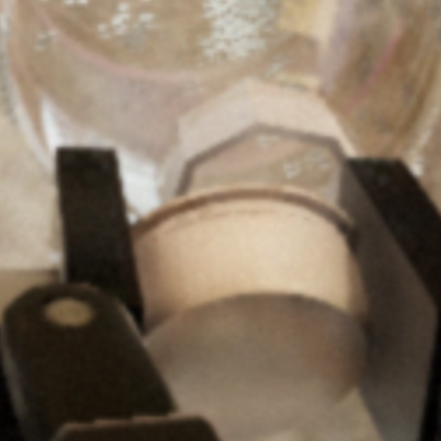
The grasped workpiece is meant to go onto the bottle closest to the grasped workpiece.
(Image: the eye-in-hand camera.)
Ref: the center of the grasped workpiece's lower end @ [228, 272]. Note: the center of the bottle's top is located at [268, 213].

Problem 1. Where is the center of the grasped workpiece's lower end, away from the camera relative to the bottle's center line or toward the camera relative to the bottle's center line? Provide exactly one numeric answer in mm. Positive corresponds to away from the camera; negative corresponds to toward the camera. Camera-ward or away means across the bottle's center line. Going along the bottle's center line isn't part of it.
0.1

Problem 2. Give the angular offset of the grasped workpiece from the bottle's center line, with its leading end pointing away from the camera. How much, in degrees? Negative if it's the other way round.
-16

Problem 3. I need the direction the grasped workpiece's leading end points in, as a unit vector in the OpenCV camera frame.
[-0.08, -0.67, 0.74]

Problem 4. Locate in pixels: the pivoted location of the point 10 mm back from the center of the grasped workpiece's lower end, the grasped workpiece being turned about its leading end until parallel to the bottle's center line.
[240, 324]

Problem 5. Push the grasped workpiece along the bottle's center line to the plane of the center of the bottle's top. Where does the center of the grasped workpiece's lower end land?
[218, 226]
